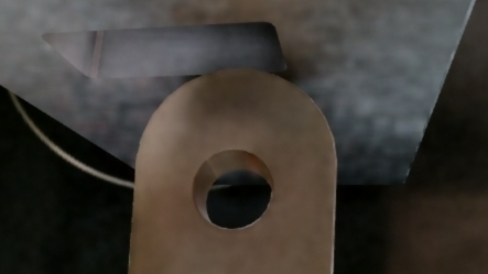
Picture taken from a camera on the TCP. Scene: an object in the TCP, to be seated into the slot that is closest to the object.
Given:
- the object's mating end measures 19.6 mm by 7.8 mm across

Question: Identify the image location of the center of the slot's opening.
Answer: (169, 53)
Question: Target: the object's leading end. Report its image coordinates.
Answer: (242, 81)
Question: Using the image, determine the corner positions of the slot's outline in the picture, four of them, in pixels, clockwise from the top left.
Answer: (36, 33), (273, 20), (288, 71), (89, 78)
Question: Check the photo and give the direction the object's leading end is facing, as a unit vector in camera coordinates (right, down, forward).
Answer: [0.04, -0.93, 0.35]
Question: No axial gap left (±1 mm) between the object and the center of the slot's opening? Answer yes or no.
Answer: yes
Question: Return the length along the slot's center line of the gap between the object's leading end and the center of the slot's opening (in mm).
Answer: 0.6 mm
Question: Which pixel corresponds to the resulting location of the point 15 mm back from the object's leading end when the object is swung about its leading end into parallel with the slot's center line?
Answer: (236, 220)
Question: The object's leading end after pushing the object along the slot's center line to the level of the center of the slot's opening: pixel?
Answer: (243, 75)
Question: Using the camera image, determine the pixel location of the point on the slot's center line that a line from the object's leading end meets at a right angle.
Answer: (168, 59)
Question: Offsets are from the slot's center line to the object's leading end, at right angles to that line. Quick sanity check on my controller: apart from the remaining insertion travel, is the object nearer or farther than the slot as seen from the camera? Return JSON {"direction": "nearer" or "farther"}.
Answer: {"direction": "farther"}
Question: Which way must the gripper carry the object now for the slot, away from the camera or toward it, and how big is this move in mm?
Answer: Toward the camera, 4.1 mm.
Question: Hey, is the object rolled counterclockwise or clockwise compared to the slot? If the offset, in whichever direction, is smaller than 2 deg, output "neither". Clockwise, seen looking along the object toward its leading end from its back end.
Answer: clockwise
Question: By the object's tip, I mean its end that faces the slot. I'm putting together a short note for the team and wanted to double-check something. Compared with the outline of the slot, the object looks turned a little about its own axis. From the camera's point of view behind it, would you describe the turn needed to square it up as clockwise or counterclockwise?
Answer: Counterclockwise
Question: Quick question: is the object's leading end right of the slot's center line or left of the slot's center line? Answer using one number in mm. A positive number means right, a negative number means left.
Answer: +7.8
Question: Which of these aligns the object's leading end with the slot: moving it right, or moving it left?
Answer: left
